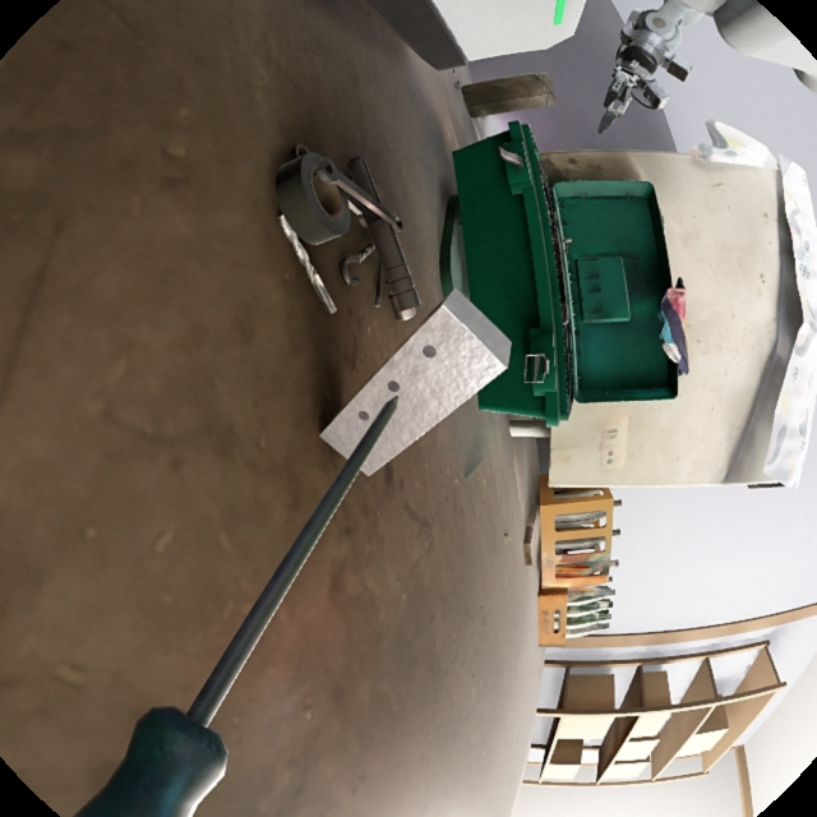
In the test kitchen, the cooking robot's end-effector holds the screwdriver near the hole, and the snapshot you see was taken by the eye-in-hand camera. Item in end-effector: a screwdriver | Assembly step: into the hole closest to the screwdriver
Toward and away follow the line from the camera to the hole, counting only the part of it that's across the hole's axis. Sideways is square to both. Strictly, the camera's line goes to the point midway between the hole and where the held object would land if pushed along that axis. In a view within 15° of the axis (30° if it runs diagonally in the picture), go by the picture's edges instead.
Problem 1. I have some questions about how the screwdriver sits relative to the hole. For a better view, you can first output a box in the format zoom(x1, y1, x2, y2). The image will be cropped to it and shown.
zoom(340, 360, 470, 490)
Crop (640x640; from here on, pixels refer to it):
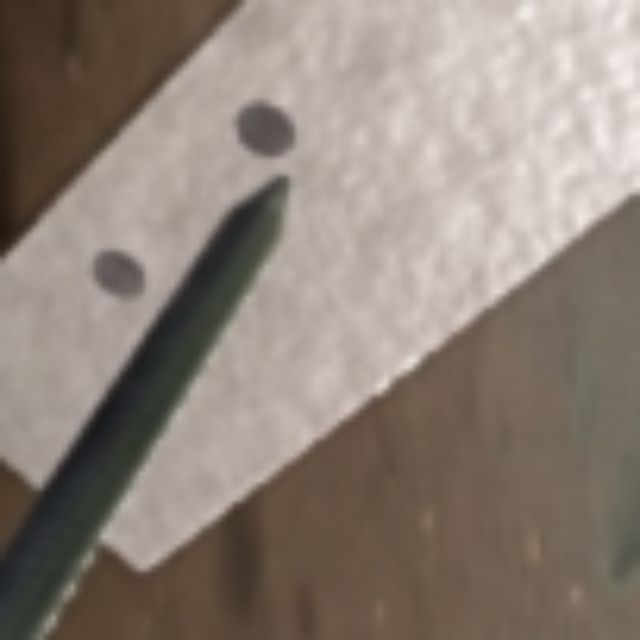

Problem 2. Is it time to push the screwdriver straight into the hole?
No. Move the screwdriver 4.2 mm left and 3.9 mm to the far side. Then push it straight in.
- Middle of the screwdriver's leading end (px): (282, 183)
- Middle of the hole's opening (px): (265, 130)
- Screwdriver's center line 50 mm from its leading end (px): (61, 530)
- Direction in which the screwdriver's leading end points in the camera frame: [0.31, -0.54, 0.79]
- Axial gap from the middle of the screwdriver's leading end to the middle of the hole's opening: 10.9 mm
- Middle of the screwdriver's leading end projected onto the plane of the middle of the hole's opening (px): (317, 126)
